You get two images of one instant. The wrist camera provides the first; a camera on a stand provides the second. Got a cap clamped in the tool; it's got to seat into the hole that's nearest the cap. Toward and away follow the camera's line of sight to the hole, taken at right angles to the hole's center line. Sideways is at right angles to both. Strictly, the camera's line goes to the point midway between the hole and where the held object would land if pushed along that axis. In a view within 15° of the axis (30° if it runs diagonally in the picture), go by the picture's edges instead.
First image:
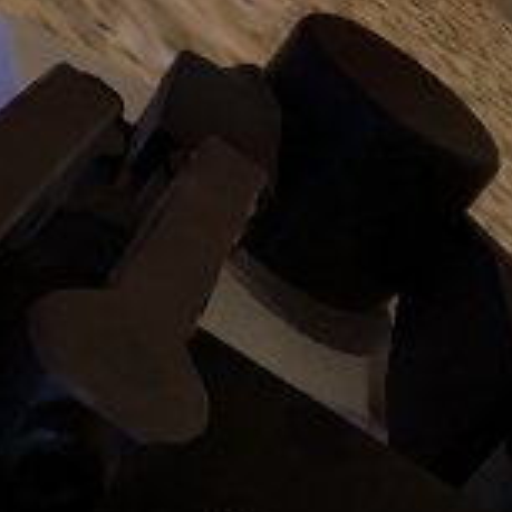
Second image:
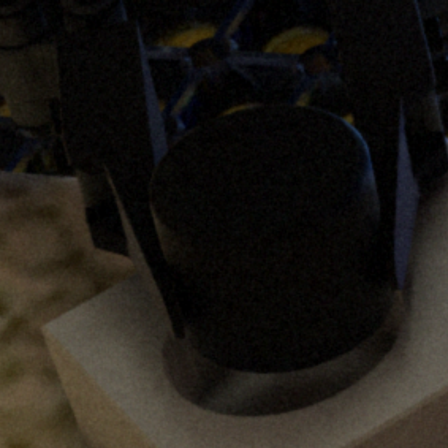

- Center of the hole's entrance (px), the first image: (289, 253)
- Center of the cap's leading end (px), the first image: (294, 228)
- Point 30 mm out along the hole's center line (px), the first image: (439, 87)
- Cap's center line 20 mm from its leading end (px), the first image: (386, 110)
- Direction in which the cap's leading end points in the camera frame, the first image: [-0.56, 0.74, 0.37]
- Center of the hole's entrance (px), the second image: (282, 330)
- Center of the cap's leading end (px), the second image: (288, 300)
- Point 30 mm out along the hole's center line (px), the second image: (228, 167)
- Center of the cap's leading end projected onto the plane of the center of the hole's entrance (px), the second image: (295, 321)
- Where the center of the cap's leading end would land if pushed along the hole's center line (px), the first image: (276, 248)
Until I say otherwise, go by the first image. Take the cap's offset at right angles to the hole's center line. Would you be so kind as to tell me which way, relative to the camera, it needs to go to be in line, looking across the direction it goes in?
Away from the camera
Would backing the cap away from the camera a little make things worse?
No
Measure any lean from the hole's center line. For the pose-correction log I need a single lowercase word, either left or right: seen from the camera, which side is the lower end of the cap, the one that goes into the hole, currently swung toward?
right
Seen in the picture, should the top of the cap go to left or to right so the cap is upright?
right
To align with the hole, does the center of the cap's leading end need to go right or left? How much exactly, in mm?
Right, 2 mm
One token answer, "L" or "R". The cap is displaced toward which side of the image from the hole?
L
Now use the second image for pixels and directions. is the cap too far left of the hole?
no
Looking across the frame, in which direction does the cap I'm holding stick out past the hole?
To the right.
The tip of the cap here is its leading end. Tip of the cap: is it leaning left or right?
Left.
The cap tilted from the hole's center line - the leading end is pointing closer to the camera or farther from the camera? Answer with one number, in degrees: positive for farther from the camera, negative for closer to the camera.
1
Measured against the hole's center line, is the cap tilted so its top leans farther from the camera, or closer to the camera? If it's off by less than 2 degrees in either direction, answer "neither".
neither
